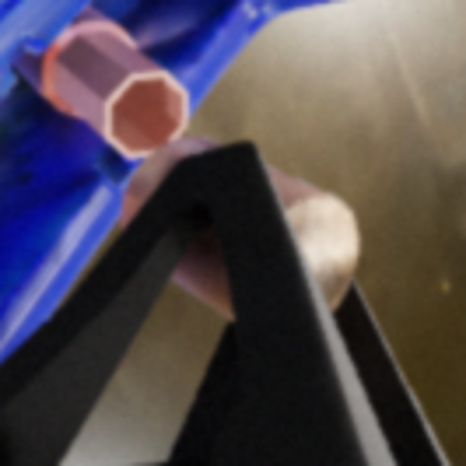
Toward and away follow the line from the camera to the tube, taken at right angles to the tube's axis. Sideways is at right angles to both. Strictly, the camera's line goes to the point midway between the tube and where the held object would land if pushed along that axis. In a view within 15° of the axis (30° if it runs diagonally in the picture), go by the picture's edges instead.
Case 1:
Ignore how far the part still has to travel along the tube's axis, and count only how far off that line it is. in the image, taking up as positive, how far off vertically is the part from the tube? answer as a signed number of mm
-8.9 mm
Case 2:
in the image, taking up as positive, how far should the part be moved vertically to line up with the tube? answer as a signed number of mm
+8.9 mm
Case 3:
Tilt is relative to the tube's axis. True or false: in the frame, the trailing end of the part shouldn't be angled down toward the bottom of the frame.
False
